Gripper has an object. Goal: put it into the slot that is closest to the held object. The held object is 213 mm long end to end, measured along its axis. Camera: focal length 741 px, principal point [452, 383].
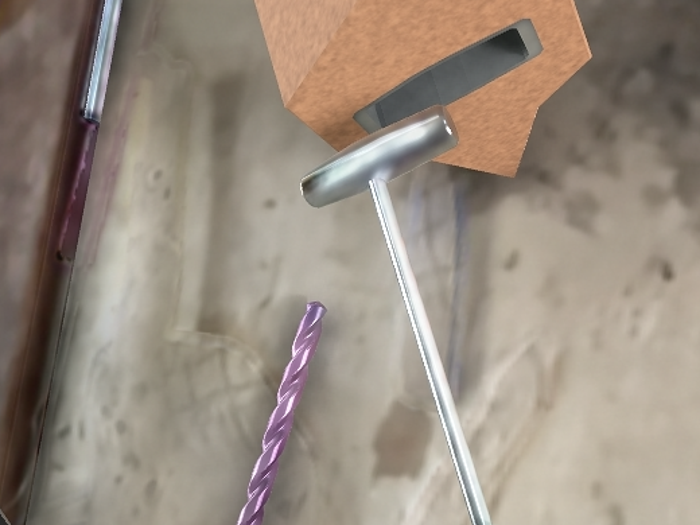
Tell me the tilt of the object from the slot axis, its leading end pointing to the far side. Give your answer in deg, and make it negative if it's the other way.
-1

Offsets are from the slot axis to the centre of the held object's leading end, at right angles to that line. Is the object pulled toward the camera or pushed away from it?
pulled

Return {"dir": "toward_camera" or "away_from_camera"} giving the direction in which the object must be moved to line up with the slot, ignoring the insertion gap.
{"dir": "away_from_camera"}

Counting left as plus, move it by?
-21 mm

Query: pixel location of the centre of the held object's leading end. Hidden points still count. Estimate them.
[370, 138]

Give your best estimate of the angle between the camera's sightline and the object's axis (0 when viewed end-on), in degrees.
58

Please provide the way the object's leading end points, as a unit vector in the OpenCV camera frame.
[-0.30, -0.93, 0.22]

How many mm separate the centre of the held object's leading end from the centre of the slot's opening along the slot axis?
14 mm

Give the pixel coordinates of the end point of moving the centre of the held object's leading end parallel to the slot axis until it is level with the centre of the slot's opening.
[354, 86]

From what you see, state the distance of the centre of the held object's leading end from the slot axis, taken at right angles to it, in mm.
24
